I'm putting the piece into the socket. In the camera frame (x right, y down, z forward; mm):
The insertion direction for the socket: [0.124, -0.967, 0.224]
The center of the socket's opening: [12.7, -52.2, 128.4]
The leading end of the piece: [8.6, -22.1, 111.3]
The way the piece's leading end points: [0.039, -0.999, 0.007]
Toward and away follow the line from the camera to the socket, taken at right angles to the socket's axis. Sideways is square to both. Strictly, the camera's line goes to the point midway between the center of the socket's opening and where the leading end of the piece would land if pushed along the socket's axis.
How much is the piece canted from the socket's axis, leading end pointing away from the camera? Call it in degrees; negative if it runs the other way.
-13
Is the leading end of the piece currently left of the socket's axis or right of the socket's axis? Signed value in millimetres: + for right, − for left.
0
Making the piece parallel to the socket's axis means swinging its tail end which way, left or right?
left
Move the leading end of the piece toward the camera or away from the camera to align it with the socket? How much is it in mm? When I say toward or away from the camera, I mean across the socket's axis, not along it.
away, 10 mm
